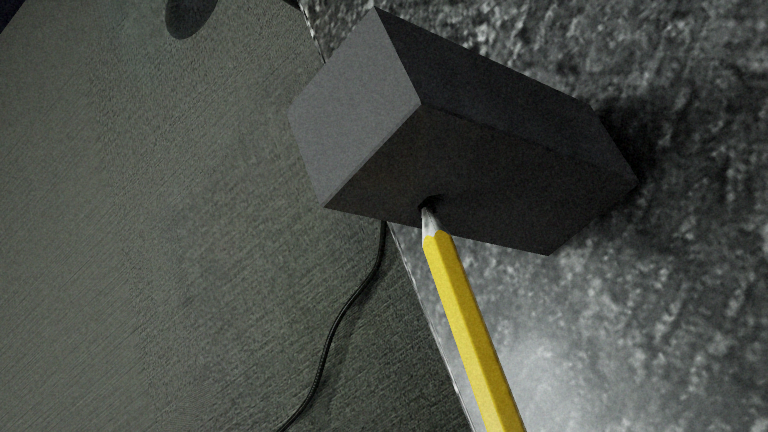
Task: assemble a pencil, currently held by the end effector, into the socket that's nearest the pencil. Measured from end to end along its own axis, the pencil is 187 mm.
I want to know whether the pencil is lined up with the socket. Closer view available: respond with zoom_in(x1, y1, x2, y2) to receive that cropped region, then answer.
zoom_in(370, 160, 510, 300)
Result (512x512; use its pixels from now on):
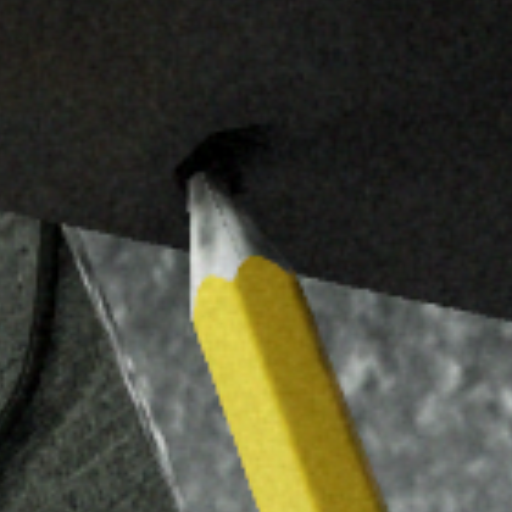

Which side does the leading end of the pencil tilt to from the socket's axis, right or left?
right

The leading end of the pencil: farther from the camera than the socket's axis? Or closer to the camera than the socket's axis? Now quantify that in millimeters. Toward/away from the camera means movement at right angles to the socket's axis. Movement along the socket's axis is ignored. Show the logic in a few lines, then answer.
Leading end at [201, 176], socket at [231, 162]
Gap along the axis ≈ 1.2 mm
Pushed straight in, it lands at [195, 162]
Its miss has a component of 15.3 px closer to the camera
Scale that way ≈ 8.0 px/mm
Offset = 15.3 / 8.0 = 1.9 mm
So: 1.9 mm closer

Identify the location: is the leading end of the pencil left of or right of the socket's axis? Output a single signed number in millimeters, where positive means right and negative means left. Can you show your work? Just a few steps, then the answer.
Leading end at [201, 176], socket at [231, 162]
Gap along the axis ≈ 1.2 mm
Pushed straight in, it lands at [195, 162]
Its miss has a component of 32.6 px left
Scale that way ≈ 15.35 px/mm
Offset = 32.6 / 15.35 = 2.1 mm
So: -2.1

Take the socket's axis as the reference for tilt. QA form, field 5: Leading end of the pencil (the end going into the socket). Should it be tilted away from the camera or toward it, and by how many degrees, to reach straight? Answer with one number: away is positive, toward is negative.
-8°

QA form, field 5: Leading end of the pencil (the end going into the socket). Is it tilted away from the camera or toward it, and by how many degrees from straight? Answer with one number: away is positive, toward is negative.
8°
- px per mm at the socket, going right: 15.3
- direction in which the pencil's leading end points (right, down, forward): [-0.23, -0.73, 0.64]
